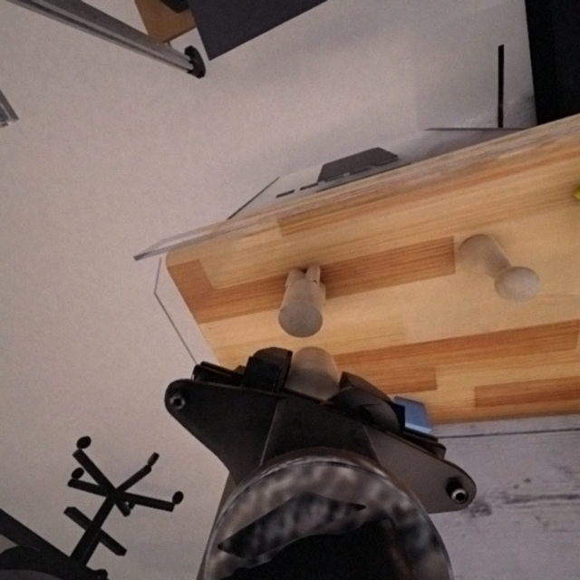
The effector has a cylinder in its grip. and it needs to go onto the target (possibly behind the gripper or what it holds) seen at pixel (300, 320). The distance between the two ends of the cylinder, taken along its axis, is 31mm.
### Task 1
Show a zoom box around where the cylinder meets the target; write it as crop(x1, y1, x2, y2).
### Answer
crop(210, 270, 400, 460)
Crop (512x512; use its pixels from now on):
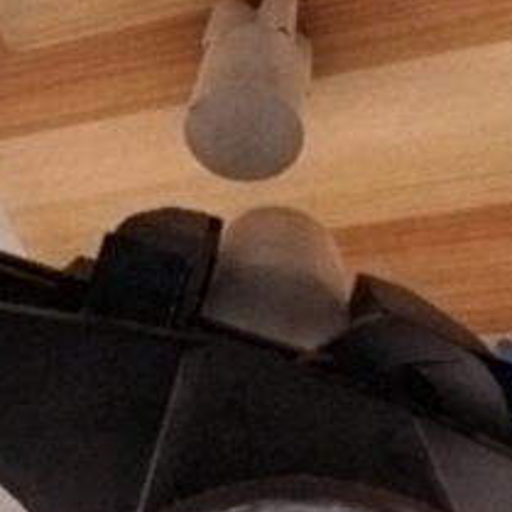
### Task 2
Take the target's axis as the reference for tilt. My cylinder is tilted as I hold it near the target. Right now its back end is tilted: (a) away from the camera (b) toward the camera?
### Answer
b
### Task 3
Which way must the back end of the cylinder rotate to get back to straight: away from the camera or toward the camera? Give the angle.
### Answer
Away from the camera, 19°
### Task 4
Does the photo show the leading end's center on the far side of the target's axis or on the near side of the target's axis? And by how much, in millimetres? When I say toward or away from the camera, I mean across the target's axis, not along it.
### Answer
17.9 mm to the far side
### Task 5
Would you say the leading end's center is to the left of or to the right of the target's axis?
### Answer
right
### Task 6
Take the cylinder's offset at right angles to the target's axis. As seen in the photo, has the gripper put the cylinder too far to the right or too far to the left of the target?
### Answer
It has put it too far to the right.
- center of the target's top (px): (243, 134)
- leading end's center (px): (276, 266)
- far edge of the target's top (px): (237, 182)
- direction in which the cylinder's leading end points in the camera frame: [0.12, -0.17, 0.98]
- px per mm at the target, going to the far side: 3.4
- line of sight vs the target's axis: 36°
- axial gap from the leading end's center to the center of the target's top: 22.5 mm
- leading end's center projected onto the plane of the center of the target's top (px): (282, 200)
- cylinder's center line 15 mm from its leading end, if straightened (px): (271, 319)
